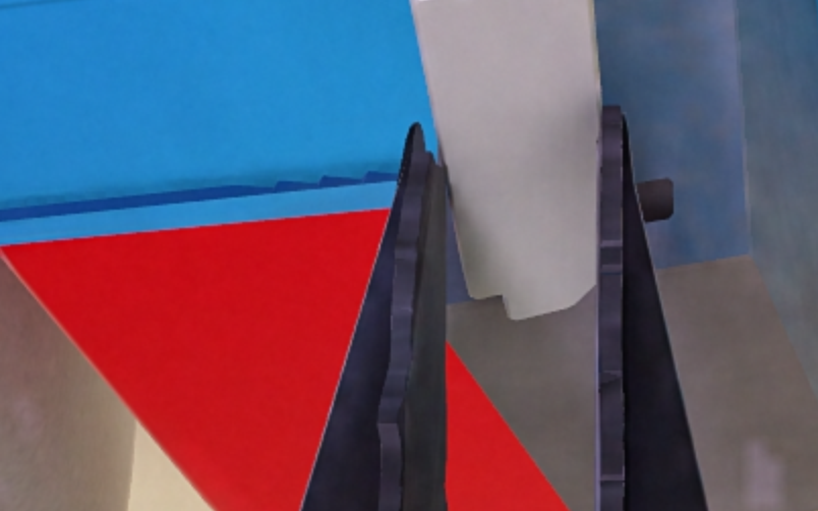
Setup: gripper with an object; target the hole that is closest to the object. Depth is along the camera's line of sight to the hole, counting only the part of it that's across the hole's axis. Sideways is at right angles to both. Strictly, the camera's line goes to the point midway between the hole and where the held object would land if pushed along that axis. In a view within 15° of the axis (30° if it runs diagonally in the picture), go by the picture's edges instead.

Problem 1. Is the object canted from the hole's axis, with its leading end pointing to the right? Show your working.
Leading end at (545, 297)
30 mm back along its center line: (510, 42)
If it were straight, that would be at (397, 59)
The difference has a component of 105.8 px to the right
At about 15.78 px/mm, that's 105.8 / 15.78 = 6.7 mm
Its tail end leans asin(6.7 / 30) = 13° that way, so its leading end points to the left
Answer: no

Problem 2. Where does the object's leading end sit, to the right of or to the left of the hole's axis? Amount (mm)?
left, 7.1 mm

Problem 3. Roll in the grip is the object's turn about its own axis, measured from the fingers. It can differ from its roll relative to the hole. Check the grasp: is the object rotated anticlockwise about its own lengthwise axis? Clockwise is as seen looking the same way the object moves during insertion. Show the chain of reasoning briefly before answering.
Across its leading end, its midline runs from (504, 307) to (586, 287)
Square in the fingers, that would run from (503, 298) to (587, 296)
So it's rolled about 15° anticlockwise
Answer: yes

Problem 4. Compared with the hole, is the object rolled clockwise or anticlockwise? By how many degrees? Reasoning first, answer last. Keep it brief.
Across its leading end, its midline runs from (504, 307) to (586, 287)
Matched to the hole, that would run from (503, 298) to (587, 296)
So it's rolled about 14° anticlockwise
Answer: anticlockwise, 14°

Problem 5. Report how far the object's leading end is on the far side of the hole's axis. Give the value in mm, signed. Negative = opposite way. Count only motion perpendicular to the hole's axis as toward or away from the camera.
-7.5

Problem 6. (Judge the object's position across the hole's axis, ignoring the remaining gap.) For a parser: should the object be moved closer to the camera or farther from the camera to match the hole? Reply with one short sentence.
It should be moved farther from the camera.

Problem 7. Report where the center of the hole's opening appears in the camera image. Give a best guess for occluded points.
(601, 209)

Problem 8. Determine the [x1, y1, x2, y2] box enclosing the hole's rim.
[531, 176, 673, 242]

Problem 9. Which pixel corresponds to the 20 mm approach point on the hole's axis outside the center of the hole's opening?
(520, 59)

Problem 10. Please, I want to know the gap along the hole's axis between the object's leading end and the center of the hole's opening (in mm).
3.9 mm

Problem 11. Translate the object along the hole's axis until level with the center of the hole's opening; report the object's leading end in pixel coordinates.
(561, 323)
